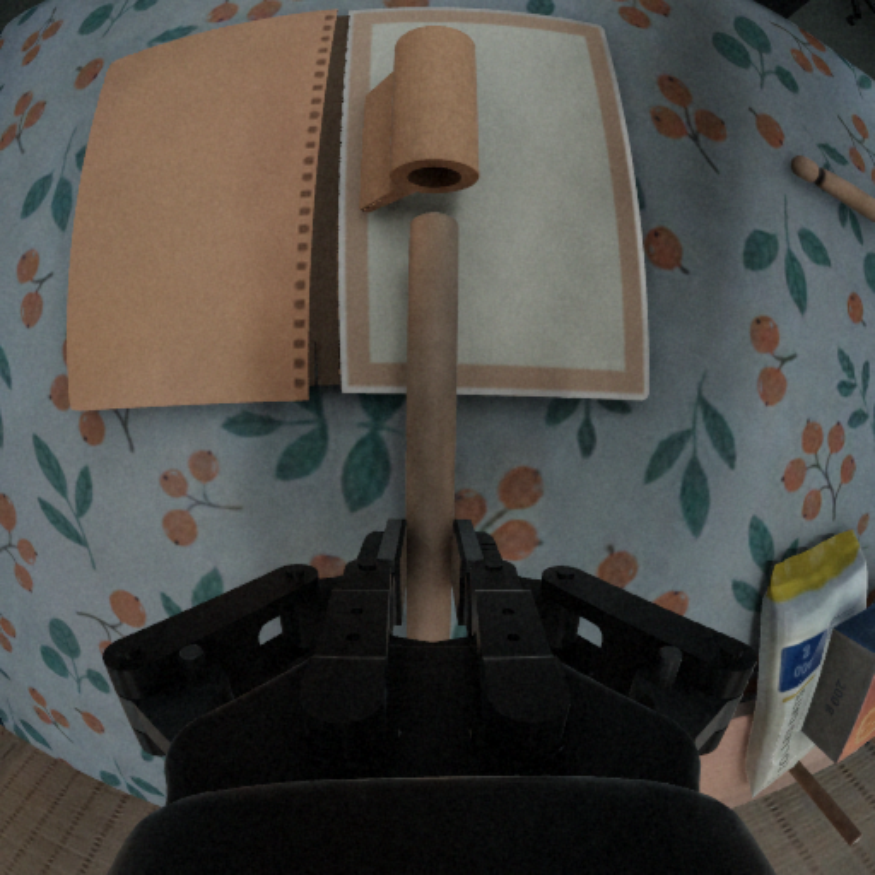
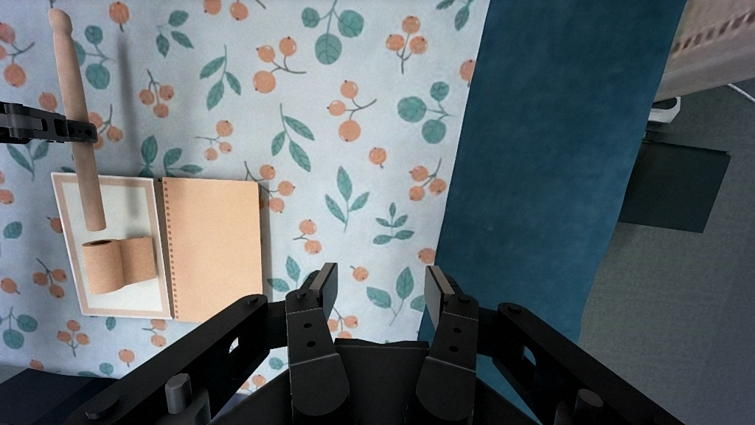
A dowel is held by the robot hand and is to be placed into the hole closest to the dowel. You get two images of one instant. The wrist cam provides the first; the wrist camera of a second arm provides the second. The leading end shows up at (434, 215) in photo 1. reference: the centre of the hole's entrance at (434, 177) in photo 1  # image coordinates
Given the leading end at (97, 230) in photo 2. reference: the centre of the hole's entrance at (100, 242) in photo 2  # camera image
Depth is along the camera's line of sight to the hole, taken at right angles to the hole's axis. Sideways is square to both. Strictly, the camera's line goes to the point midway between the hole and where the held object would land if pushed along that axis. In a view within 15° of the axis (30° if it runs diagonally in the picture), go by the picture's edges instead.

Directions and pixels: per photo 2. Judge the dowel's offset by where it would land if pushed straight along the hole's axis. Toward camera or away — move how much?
1.2 mm away from the camera.

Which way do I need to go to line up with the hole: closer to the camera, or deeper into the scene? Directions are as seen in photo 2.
Deeper into the scene.

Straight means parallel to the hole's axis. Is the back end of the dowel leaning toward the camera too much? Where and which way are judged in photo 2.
Yes

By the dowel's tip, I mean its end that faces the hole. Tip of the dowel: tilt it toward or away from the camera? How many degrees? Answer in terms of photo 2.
Toward, 2°

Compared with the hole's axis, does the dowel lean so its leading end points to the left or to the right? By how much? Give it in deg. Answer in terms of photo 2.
1° right

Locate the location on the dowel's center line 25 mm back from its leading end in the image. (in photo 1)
(433, 285)

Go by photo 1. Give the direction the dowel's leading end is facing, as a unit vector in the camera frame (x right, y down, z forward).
[0.02, -0.99, -0.14]

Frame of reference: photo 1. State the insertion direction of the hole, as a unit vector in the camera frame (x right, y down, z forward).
[0.00, -0.99, -0.17]

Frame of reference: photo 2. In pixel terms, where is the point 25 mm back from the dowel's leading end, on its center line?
(93, 210)

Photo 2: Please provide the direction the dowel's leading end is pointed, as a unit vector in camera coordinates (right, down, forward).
[-0.06, 0.98, 0.20]

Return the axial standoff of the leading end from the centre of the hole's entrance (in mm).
15.4

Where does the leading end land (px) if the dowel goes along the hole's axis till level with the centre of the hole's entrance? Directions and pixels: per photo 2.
(99, 243)

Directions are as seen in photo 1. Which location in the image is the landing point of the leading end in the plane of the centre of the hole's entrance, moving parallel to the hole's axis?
(434, 175)

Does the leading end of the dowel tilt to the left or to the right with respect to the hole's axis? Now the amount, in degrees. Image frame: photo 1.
1° right

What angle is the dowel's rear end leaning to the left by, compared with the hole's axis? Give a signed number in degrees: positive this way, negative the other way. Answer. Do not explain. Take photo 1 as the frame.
1
